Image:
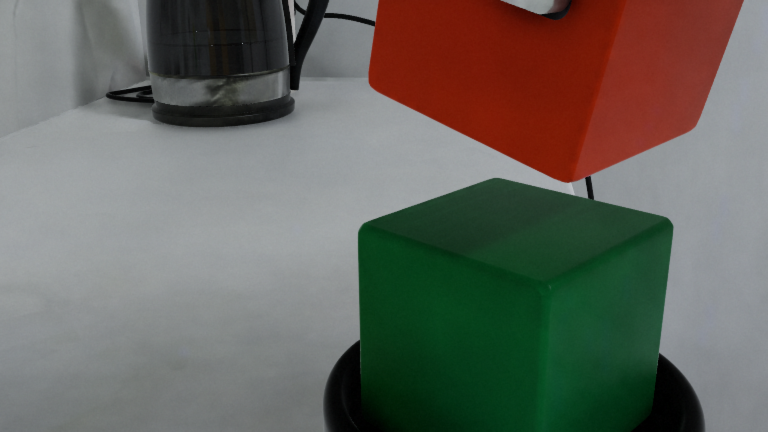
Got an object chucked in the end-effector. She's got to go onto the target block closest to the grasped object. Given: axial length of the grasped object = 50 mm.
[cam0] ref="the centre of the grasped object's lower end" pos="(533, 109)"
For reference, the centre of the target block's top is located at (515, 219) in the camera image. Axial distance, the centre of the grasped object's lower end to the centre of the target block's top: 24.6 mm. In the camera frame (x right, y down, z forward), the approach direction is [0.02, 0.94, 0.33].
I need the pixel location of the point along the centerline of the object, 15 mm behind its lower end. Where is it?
(551, 37)

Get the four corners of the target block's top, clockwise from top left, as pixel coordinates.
(353, 222), (495, 174), (678, 217), (547, 287)

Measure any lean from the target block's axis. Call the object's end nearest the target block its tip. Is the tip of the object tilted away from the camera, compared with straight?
Yes

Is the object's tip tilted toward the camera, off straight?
No.

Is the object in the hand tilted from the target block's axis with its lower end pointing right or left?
Left

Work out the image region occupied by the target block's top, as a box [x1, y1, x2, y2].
[353, 174, 678, 287]

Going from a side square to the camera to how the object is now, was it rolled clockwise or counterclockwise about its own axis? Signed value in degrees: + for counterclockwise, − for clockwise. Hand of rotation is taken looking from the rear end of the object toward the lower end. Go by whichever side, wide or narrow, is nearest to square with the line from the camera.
-30

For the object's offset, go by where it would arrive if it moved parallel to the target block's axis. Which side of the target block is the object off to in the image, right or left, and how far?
Right, 2.6 mm

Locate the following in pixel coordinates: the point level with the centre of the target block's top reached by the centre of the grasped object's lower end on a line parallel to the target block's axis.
(528, 223)

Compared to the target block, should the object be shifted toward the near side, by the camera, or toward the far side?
Toward the far side, 1.8 mm.

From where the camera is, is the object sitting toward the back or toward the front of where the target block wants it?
front

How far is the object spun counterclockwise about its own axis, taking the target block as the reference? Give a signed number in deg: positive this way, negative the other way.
+1

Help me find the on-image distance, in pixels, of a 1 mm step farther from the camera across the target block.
1.5

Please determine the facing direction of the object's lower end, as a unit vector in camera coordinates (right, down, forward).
[-0.14, 0.86, 0.49]
